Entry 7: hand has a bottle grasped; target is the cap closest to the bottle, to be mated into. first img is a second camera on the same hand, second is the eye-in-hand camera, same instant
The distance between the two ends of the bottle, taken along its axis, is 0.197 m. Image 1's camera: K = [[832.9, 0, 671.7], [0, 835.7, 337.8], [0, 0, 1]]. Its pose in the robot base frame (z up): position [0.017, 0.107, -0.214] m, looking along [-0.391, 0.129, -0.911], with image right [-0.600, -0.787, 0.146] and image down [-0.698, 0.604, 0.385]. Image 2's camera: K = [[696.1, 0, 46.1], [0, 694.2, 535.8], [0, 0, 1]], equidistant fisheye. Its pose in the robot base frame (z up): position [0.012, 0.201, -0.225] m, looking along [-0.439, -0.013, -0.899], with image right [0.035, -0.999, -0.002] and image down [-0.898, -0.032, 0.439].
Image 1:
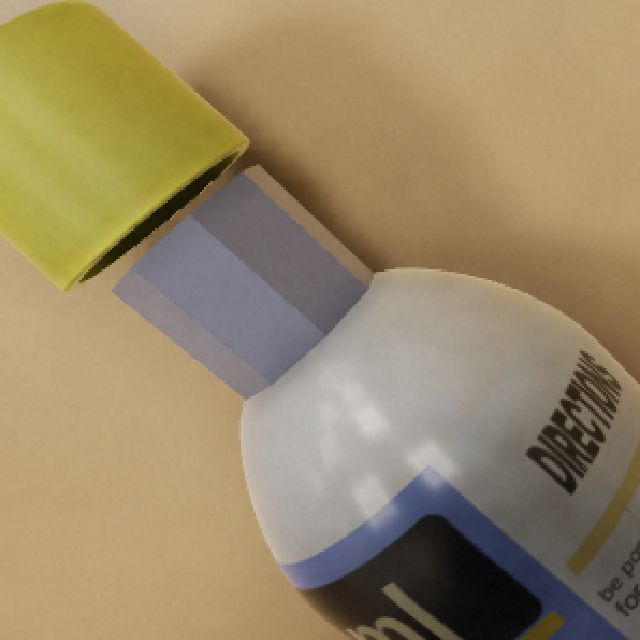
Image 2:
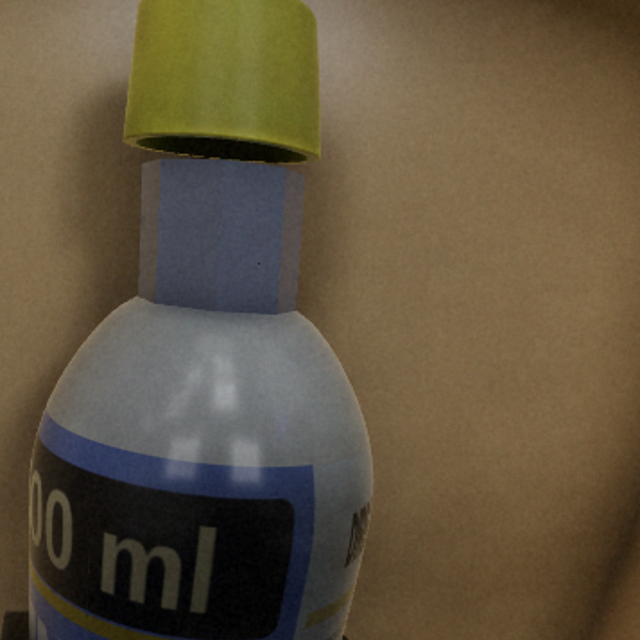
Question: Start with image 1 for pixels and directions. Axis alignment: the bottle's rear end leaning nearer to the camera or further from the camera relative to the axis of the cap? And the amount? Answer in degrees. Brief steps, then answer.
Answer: If it were straight, the bottle would be seen about 87° from end-on
It's seen about 87° from end-on
Its rear end leans 87 - 87 = 0°
=> 0 degrees

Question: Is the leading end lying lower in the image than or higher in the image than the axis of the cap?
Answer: higher

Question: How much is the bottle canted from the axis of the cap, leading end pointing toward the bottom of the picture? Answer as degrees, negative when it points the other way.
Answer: +1
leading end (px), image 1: [187, 224]
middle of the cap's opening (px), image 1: [162, 215]
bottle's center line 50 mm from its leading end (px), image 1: [426, 435]
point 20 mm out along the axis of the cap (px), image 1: [267, 310]
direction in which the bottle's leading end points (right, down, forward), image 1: [-0.62, -0.69, -0.38]
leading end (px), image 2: [223, 167]
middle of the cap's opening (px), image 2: [221, 149]
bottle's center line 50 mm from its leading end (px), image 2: [205, 438]
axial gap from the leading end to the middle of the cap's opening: 3.1 mm
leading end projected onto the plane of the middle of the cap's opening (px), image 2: [224, 150]
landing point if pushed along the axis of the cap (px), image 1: [170, 209]
